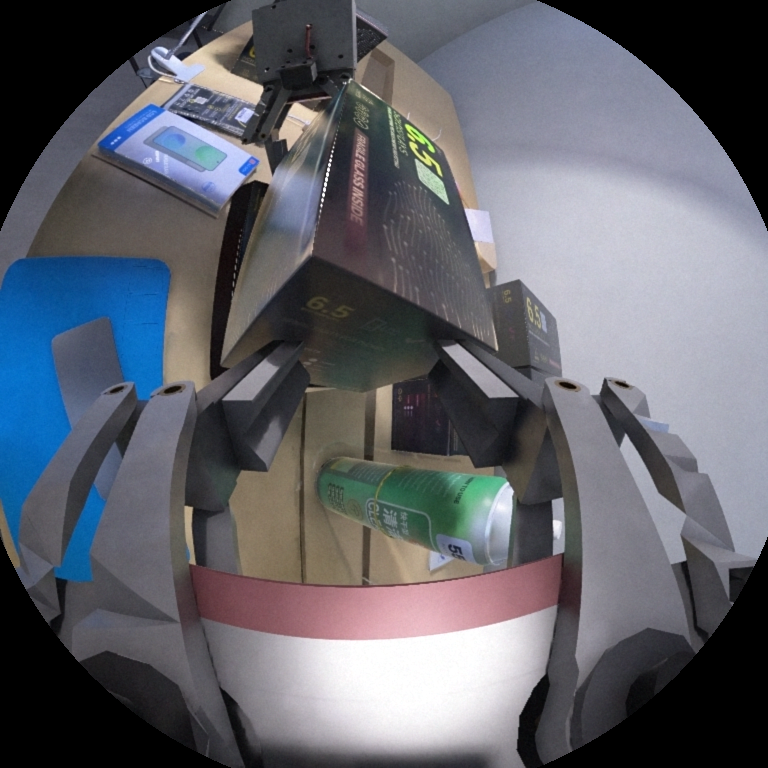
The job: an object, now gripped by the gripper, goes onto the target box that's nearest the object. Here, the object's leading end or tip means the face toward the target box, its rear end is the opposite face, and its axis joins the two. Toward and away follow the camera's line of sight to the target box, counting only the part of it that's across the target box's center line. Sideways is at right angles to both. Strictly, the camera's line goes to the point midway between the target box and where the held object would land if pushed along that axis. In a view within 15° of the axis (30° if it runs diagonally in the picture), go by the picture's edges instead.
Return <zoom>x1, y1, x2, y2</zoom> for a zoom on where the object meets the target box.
<zoom>180, 160, 530, 510</zoom>
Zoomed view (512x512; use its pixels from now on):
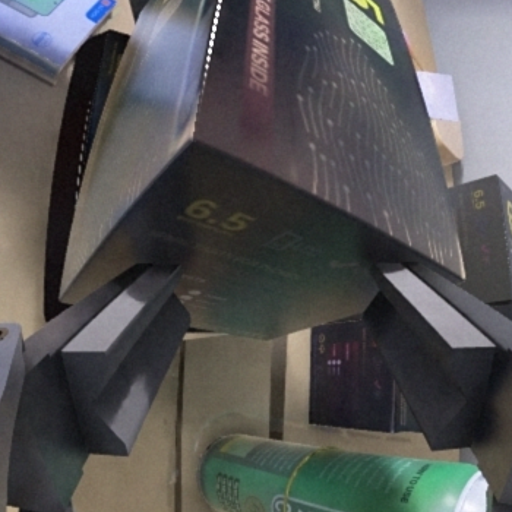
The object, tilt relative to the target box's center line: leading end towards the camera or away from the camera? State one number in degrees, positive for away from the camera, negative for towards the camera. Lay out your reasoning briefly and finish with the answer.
If it were straight, the object would be seen about 39° from end-on
It's seen about 46° from end-on
Its rear end leans 46 - 39 = 7° away from the camera, so its leading end points towards the camera
So: -7
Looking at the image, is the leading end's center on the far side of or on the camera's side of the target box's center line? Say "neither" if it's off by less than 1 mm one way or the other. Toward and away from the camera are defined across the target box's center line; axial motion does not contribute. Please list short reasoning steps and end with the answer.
Leading end at (190, 150), target box at (168, 170)
Gap along the axis ≈ 25.3 mm
Pushed straight on, it lands at (167, 169)
Its miss has a component of 0.0 px towards the camera
Scale that way ≈ 1.56 px/mm
Offset = 0.0 / 1.56 = 0.0 mm
So: neither
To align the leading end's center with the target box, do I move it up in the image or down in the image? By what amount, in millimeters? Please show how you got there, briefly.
Leading end at (190, 150), target box at (168, 170)
Gap along the axis ≈ 25.3 mm
Pushed straight on, it lands at (167, 169)
Its miss has a component of 0.7 px up in the image
Scale that way ≈ 1.82 px/mm
Offset = 0.7 / 1.82 = 0.4 mm
So: down, 0.4 mm
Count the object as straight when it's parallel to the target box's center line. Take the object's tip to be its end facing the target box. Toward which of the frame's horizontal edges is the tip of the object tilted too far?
Toward the bottom edge
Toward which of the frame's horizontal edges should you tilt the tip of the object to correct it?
Toward the top edge
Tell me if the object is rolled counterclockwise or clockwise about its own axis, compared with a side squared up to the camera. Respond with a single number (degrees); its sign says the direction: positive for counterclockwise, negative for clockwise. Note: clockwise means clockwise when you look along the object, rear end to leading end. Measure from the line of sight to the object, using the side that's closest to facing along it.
28
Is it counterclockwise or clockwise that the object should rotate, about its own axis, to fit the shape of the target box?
counterclockwise
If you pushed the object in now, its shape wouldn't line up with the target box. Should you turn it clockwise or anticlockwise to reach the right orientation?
Turn it anticlockwise.
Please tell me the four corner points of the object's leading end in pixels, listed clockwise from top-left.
(140, 12), (268, 79), (266, 341), (57, 302)
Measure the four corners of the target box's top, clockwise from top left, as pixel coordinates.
(106, 27), (240, 73), (245, 333), (72, 333)
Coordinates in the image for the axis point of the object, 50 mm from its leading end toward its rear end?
(254, 88)
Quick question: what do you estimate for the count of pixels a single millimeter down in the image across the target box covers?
1.8
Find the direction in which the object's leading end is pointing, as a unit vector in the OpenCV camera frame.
[-0.68, 0.21, 0.70]
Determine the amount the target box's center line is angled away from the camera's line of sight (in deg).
35°
